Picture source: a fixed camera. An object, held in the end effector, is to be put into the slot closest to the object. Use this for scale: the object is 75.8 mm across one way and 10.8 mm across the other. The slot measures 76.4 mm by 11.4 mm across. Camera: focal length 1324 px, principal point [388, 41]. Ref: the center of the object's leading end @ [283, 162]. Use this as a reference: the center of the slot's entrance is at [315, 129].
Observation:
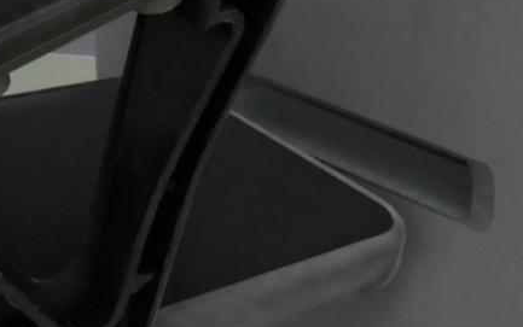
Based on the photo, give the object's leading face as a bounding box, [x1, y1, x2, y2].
[176, 76, 409, 261]

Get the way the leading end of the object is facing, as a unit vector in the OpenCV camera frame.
[0.67, -0.12, 0.74]

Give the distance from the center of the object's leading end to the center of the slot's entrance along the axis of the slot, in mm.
1.6 mm

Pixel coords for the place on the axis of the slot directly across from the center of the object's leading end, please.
[309, 131]

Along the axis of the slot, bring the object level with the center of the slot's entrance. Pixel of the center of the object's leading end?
[289, 159]

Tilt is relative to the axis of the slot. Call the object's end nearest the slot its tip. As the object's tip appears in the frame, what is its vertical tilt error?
Tip tilted down

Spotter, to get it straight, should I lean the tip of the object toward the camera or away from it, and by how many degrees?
Toward the camera, 5°

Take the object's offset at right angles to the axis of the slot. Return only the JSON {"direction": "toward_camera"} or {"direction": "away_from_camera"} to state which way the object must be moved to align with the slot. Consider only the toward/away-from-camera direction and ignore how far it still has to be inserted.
{"direction": "toward_camera"}

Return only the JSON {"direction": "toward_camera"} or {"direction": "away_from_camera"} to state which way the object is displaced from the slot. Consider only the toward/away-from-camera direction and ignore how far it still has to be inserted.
{"direction": "away_from_camera"}

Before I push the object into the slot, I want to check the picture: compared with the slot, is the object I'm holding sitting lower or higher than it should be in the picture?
lower

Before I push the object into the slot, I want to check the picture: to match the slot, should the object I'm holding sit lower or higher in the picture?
higher

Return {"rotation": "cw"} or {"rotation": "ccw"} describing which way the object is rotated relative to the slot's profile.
{"rotation": "cw"}

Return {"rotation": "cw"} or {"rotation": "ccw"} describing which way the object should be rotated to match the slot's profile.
{"rotation": "ccw"}
